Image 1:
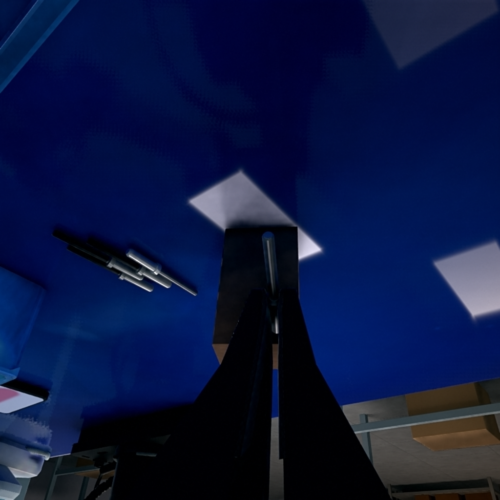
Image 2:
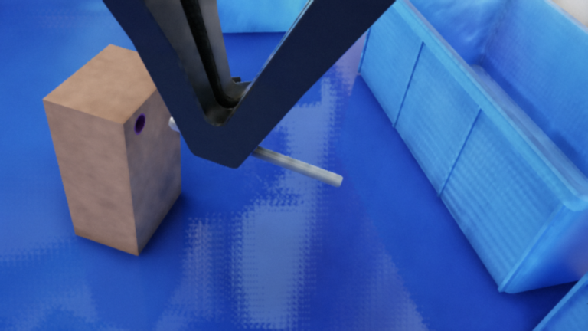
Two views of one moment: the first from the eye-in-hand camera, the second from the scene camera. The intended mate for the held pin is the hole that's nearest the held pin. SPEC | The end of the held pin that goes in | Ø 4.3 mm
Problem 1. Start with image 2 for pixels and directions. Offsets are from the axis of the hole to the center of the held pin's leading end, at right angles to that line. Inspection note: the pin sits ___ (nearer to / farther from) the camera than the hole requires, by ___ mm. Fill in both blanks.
Nearer to, 4 mm
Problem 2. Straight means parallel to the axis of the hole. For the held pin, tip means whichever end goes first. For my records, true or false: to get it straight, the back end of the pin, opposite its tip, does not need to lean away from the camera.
True
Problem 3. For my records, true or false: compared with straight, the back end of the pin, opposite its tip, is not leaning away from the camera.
False
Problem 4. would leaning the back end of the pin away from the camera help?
no
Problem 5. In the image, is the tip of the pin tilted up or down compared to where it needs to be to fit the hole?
up
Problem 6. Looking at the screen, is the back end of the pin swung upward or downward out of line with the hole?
downward
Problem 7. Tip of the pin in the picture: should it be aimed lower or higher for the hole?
lower
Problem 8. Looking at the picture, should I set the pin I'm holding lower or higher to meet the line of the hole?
lower
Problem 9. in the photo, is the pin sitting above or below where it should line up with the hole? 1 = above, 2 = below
1
